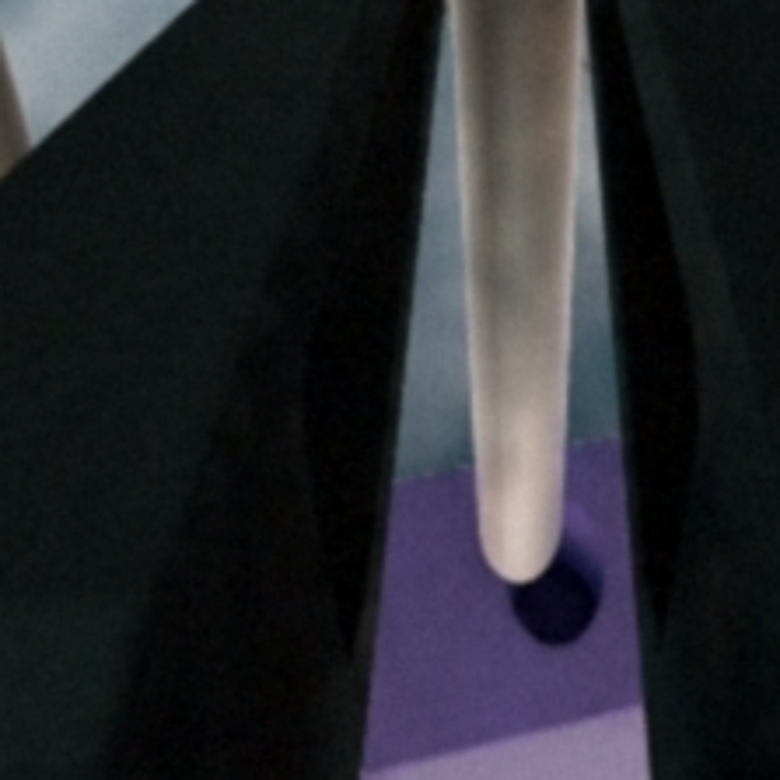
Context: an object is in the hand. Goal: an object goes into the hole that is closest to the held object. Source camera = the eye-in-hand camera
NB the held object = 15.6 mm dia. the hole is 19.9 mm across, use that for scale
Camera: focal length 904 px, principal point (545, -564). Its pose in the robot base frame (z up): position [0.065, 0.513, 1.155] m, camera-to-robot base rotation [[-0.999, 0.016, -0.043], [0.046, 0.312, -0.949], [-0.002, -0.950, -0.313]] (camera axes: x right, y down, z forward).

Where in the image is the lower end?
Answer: (520, 518)
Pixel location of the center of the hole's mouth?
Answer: (555, 568)
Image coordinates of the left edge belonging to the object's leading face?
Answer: (478, 519)
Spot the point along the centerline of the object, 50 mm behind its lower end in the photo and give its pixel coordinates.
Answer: (519, 395)
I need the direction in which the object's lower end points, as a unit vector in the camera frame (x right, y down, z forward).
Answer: [-0.01, 0.91, 0.42]
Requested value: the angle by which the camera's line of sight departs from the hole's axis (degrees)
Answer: 20°
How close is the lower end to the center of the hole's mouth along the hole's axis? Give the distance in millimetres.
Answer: 24.9 mm
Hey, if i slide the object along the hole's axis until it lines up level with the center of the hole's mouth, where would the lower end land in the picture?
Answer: (521, 590)
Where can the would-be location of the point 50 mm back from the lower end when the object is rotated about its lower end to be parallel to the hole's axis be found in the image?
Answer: (517, 350)
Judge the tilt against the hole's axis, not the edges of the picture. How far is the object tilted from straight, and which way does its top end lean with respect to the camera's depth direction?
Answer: 6 degrees, top end toward the camera
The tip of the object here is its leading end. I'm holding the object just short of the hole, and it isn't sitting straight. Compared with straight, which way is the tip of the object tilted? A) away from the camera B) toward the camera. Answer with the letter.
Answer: A
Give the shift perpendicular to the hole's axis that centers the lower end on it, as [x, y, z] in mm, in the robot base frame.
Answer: [-6.8, -2.7, 0.0]
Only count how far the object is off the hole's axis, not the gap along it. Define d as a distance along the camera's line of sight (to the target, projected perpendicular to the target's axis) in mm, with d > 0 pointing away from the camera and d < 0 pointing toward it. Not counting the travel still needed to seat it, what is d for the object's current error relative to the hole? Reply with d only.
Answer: -2.8
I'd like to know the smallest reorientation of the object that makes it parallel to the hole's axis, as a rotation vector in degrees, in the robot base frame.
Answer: [7, 0, 0]
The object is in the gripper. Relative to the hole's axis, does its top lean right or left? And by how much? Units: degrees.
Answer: right, 1°
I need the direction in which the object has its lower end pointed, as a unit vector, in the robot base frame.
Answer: [0.01, -0.11, -0.99]
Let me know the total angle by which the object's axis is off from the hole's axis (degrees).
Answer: 7°
